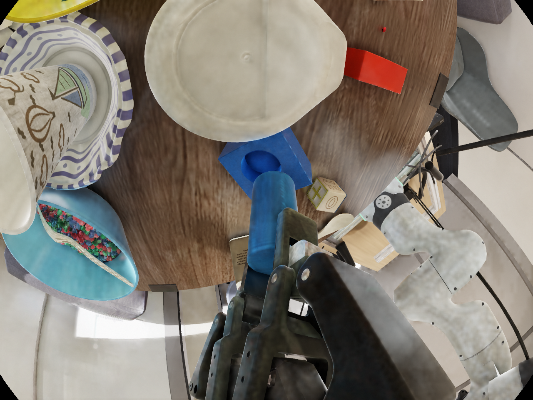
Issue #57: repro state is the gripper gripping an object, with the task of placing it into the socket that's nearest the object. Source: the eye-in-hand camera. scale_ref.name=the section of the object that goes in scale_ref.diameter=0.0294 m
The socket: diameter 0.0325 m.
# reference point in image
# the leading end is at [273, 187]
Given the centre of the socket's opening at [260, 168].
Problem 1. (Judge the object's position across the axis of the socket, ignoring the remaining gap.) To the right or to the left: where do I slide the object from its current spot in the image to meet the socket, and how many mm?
To the left, 12 mm

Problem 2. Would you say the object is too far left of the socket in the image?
No

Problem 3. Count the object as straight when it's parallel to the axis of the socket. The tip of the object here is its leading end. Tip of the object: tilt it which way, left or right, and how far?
6.4° to the right

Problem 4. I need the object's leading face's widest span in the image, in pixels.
42 px

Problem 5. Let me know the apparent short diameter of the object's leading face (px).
32 px

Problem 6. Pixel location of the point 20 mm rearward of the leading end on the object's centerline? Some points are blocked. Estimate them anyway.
[274, 207]

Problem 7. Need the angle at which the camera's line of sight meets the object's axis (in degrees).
40.6°

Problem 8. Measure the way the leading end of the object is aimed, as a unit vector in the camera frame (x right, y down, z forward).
[0.01, -0.69, 0.72]

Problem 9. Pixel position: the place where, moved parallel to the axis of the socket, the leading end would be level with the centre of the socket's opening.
[276, 168]

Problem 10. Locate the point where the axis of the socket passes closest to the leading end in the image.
[256, 186]
